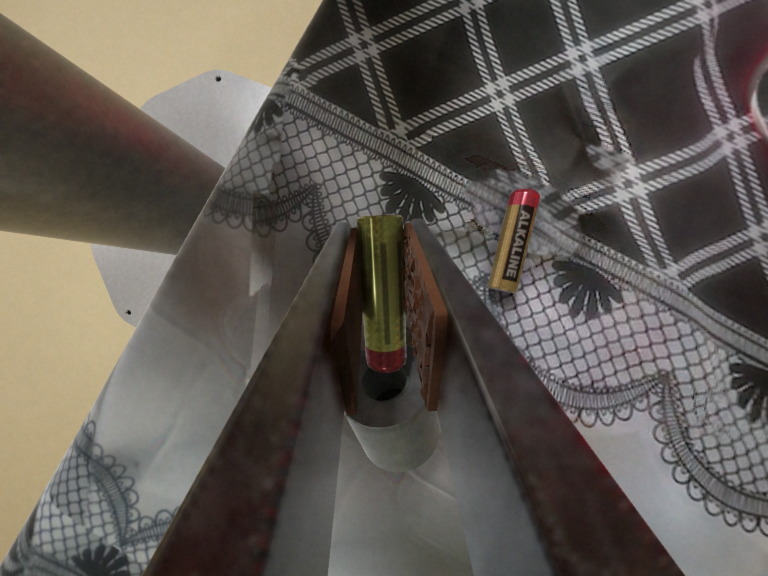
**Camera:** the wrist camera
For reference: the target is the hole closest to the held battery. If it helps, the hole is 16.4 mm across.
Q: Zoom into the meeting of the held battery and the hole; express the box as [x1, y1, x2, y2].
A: [290, 200, 520, 430]
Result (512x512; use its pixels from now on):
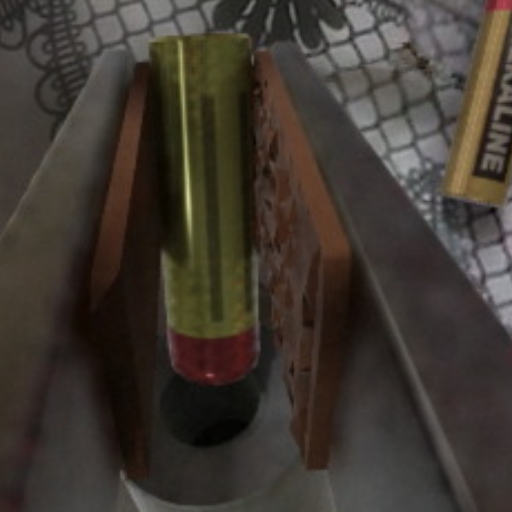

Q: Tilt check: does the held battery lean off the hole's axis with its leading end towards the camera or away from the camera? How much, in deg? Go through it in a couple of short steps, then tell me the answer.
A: If it were straight, the held battery would be seen about 39° from end-on
It's seen about 59° from end-on
Its rear end leans 59 - 39 = 20° away from the camera, so its leading end points towards the camera
Answer: Towards, 20°

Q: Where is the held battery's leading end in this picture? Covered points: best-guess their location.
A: (215, 371)

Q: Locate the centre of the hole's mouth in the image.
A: (209, 399)

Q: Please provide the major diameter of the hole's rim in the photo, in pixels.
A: 103 px

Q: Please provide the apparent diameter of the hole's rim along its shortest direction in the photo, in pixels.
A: 86 px

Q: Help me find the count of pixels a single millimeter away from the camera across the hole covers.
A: 5.2

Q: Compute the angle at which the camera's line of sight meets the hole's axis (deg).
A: 37°

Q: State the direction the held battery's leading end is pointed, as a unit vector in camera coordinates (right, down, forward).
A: [0.04, 0.97, 0.25]

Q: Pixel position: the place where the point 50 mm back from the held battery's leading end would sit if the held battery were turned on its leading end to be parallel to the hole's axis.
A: (126, 76)

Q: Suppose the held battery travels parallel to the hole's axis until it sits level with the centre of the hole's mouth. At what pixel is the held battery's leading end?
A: (222, 397)
